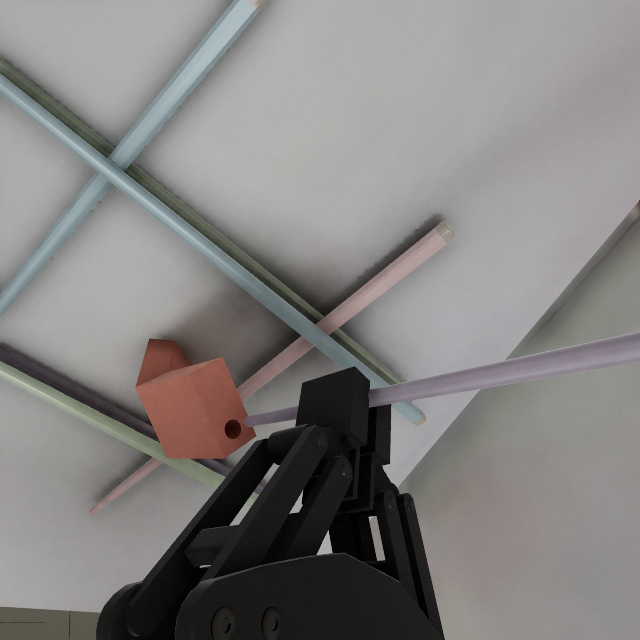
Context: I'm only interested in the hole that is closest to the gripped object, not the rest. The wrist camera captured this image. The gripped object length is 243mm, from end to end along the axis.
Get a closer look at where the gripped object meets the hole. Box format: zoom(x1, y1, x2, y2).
zoom(220, 380, 320, 480)
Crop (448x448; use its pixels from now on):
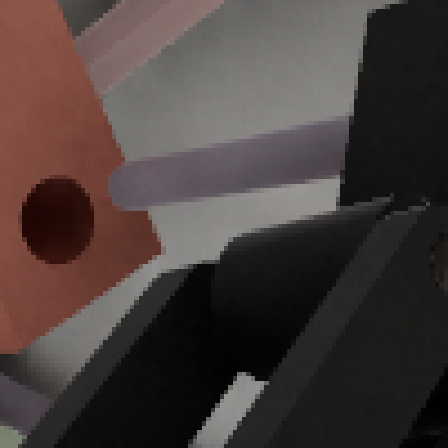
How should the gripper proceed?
Swing the gripped object's back end 4° down in the image and 9° closer to the camera, pivoting on its leading end. Move the gripped object 2.0 mm down in the image. Then push it straight in.
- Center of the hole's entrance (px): [58, 220]
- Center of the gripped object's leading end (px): [118, 188]
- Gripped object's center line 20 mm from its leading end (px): [321, 149]
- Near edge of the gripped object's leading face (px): [100, 189]
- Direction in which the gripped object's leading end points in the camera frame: [-0.79, 0.25, 0.56]
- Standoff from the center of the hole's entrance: 8.3 mm
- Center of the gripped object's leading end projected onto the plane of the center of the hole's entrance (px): [56, 194]
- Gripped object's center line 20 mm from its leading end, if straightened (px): [288, 173]
